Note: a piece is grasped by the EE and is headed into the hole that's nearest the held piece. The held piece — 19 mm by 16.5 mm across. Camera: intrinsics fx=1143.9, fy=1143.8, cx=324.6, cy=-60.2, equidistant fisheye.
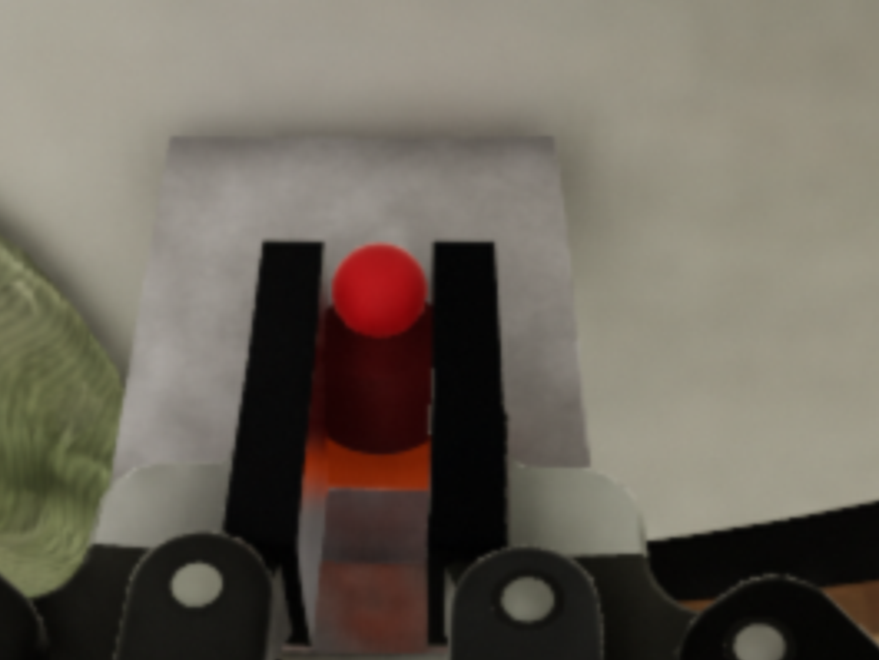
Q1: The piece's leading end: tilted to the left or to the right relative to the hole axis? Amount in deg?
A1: 0 degrees
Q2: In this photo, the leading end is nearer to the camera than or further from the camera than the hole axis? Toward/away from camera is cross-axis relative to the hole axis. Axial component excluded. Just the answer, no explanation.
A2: further
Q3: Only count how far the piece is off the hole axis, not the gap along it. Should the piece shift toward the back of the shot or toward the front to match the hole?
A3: Toward the front
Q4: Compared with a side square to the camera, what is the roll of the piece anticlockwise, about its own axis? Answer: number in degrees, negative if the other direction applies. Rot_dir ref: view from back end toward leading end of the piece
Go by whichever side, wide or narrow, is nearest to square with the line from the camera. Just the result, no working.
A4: -3
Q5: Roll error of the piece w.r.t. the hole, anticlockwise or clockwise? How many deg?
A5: 1 degree clockwise
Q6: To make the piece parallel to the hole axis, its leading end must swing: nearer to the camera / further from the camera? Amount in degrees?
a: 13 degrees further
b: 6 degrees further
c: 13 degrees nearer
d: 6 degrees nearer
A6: a
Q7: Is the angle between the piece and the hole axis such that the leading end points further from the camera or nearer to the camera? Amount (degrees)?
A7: 13 degrees nearer
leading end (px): [382, 445]
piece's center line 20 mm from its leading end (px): [380, 329]
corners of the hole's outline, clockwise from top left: [309, 439], [464, 439], [466, 563], [301, 562]
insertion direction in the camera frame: [0.05, 0.77, 0.63]
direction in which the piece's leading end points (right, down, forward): [0.04, 0.90, 0.43]
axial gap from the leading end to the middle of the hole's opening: 10.6 mm
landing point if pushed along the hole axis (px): [382, 480]
